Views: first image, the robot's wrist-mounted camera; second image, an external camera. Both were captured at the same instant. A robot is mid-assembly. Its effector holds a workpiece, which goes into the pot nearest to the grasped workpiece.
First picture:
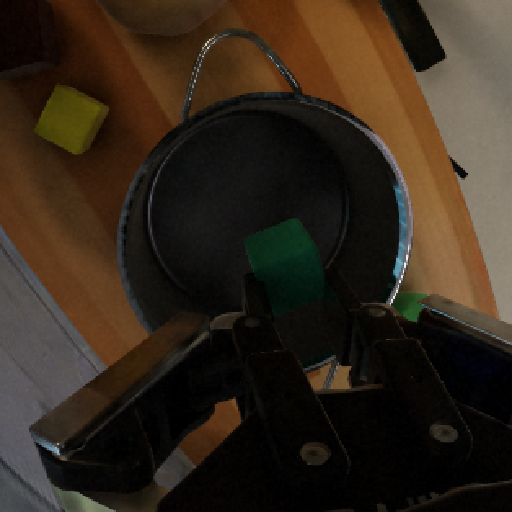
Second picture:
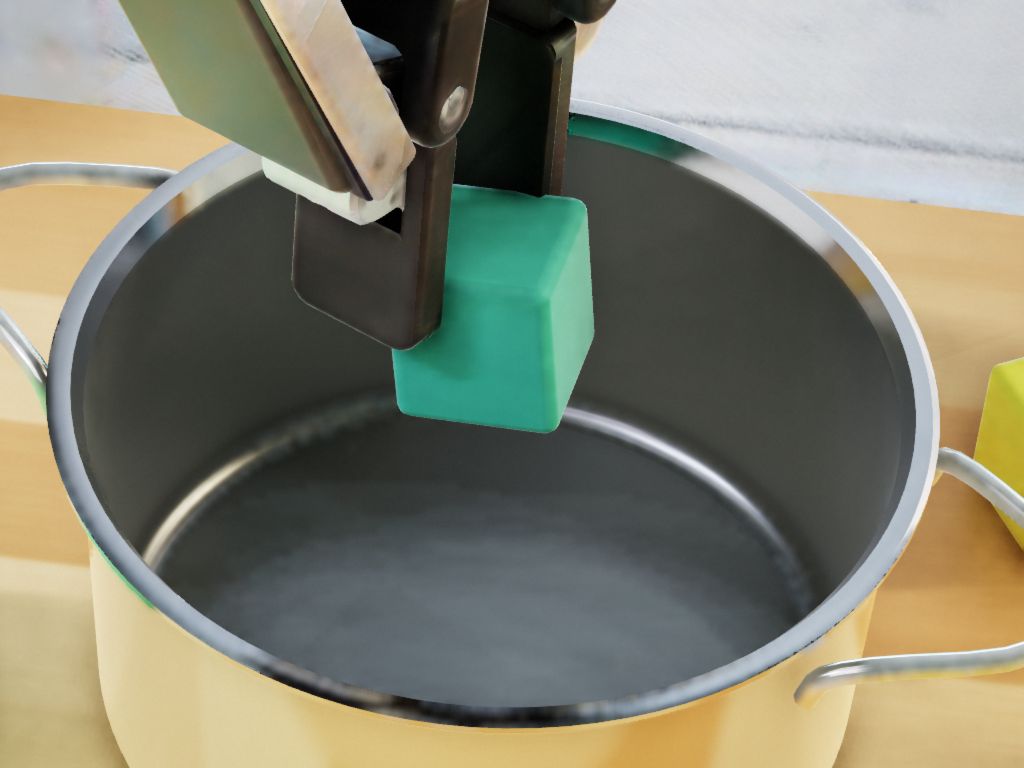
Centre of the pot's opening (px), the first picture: (275, 251)
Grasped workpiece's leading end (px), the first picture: (278, 250)
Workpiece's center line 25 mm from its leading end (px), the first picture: (293, 281)
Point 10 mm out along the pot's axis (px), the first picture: (281, 259)
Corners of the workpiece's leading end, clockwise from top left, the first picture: (241, 237), (296, 215), (312, 263), (260, 284)
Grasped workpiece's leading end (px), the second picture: (497, 377)
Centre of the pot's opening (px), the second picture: (495, 381)
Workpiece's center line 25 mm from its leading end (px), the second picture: (486, 240)
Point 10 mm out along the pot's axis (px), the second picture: (498, 332)
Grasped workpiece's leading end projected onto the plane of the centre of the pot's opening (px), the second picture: (496, 386)
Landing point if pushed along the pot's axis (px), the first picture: (277, 249)

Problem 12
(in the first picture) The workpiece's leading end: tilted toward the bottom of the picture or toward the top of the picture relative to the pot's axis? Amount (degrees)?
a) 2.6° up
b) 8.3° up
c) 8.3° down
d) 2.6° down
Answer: b

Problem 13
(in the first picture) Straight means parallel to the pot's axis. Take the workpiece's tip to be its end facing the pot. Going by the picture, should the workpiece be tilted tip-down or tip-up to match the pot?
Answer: tip-down

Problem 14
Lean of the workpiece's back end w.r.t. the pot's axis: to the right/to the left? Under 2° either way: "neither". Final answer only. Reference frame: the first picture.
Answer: neither

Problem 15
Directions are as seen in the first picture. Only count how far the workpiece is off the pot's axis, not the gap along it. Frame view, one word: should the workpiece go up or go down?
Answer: down

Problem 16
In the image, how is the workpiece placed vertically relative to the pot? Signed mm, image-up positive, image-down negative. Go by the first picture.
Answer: +0.9 mm

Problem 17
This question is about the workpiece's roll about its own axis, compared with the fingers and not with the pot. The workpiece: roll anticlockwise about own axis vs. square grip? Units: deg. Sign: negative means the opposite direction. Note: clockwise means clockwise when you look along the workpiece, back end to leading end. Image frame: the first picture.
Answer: 19.5
